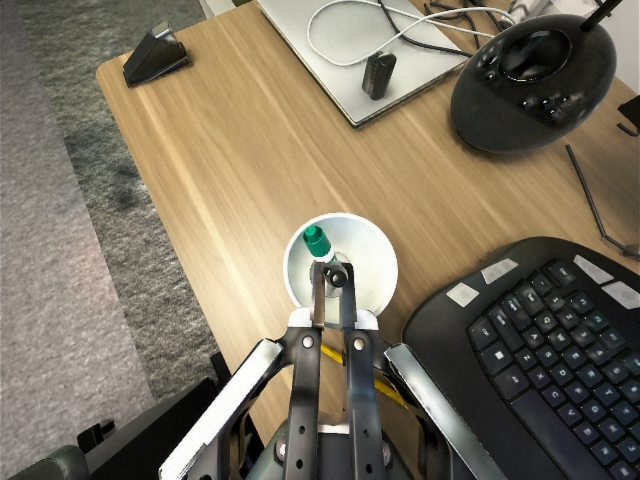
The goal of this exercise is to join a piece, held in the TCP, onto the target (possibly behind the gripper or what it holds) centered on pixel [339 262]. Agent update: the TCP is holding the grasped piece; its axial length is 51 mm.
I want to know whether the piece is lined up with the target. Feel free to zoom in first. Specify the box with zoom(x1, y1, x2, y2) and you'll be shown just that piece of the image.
zoom(280, 220, 380, 320)
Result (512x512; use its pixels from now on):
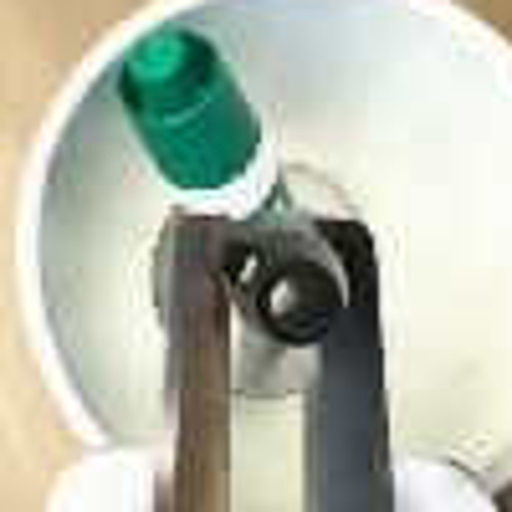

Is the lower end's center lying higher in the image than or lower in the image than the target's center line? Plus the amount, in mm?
lower, 7.7 mm

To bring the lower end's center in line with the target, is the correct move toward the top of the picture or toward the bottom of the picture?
up

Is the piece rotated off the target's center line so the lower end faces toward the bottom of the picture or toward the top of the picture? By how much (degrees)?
up, 8°

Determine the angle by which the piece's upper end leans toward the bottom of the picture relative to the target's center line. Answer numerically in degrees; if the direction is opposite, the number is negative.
8

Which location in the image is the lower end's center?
(268, 258)

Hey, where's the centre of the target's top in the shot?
(302, 217)

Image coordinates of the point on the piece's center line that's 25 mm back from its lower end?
(279, 275)

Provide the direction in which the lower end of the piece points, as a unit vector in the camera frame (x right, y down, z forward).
[0.02, 0.08, 1.00]

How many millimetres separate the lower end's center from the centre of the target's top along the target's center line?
Hard to tell when looking along the axis: roughly 21 to 38 mm. A side view would help.

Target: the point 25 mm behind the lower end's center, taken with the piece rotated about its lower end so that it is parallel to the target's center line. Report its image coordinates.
(283, 243)

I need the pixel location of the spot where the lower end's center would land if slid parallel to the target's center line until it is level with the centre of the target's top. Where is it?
(258, 268)

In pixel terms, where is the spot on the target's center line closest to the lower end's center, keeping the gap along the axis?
(319, 198)
